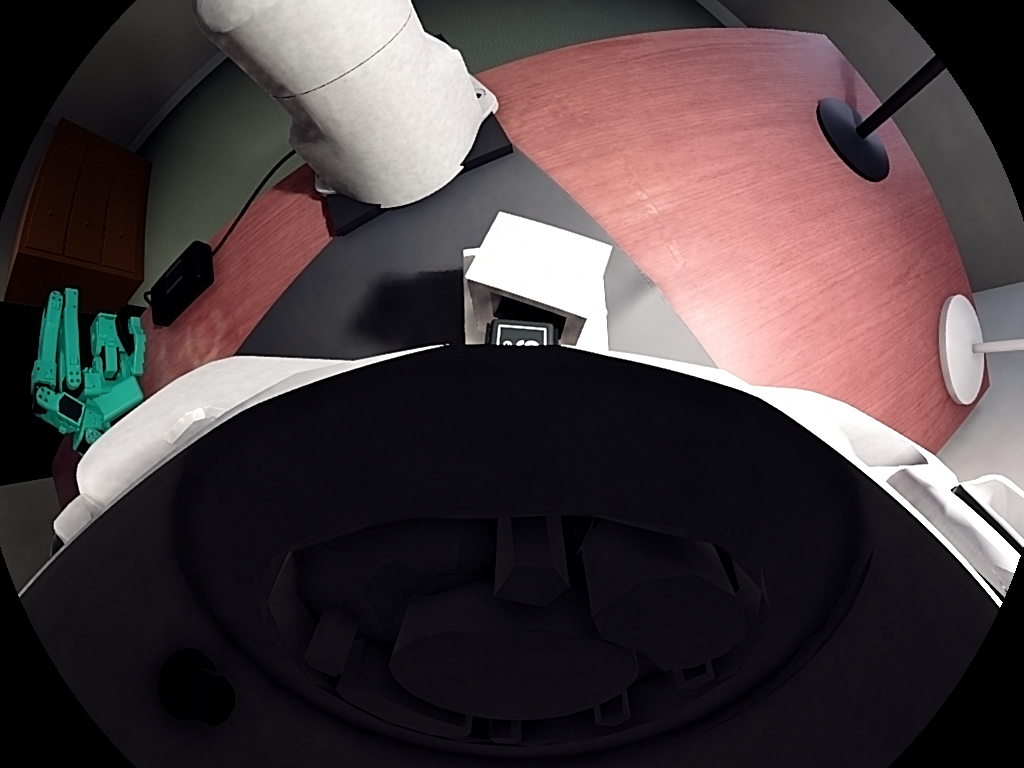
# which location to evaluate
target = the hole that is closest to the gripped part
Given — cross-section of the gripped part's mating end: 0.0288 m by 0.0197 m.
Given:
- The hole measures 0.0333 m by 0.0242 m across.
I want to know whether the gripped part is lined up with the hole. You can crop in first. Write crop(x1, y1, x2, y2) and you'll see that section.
crop(430, 250, 590, 410)
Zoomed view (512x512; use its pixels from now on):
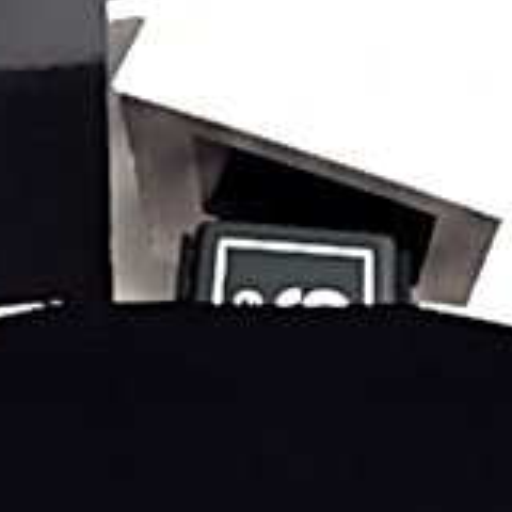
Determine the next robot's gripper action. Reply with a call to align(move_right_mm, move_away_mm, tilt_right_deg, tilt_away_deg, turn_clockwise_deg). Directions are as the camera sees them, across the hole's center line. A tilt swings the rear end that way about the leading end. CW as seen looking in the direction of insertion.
align(-0.2, 0.0, -15, 17, -1)
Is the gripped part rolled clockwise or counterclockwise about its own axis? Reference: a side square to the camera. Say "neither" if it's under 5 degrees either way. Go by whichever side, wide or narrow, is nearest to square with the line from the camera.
neither
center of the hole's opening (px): (310, 213)
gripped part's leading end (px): (292, 262)
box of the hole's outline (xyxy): [192, 133, 437, 287]
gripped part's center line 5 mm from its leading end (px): (290, 292)
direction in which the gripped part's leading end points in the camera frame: [0.05, -0.87, 0.50]
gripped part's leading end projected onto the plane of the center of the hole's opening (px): (311, 214)
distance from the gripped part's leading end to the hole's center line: 0 mm
